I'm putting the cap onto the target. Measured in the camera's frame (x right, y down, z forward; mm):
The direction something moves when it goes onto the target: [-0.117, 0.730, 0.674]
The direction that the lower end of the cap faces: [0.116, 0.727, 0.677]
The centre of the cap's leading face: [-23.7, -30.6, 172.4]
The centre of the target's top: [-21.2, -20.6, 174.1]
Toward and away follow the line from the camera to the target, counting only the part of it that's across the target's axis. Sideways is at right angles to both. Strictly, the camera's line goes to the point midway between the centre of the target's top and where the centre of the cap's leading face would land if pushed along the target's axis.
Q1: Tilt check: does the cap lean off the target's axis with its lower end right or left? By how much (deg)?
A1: 13° right

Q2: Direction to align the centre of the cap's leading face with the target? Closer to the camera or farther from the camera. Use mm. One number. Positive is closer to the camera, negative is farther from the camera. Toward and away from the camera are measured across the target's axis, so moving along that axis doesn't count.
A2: 5.7

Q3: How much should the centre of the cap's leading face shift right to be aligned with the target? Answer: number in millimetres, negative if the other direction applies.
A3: 3.0
